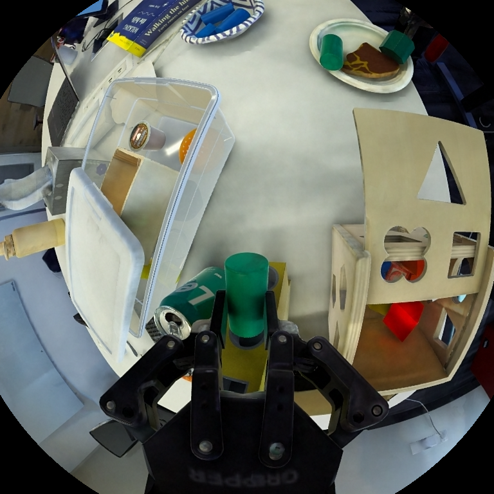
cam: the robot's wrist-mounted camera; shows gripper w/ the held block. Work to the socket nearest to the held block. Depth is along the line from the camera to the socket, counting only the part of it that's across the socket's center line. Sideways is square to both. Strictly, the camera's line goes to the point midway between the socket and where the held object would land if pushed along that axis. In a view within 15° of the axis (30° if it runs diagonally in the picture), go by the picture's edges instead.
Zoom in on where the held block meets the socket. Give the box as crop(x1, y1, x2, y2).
crop(150, 240, 310, 400)
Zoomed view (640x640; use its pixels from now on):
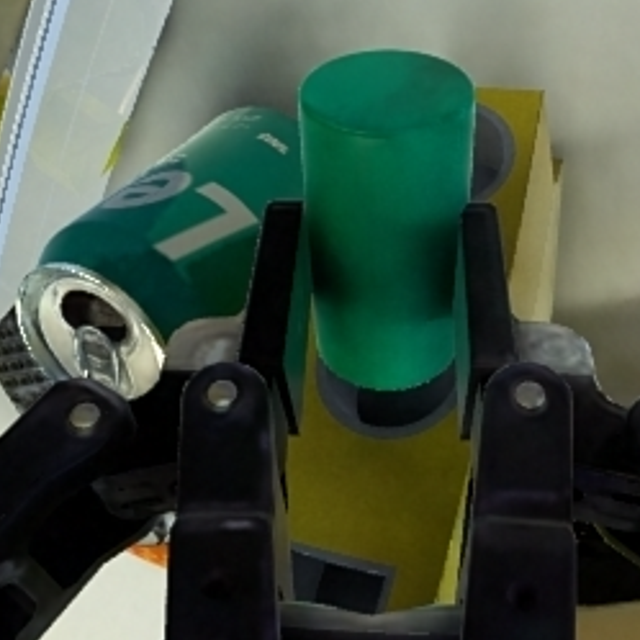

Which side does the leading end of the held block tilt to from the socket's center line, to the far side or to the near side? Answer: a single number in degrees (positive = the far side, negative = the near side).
-14
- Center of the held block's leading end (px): [388, 338]
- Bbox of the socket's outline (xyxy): [326, 302, 460, 427]
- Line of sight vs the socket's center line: 23°
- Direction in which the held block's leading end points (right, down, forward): [0.01, 0.91, 0.41]
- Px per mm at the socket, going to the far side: 4.1
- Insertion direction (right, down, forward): [0.22, 0.68, 0.70]
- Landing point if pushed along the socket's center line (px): [401, 360]
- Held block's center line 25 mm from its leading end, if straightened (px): [357, 289]
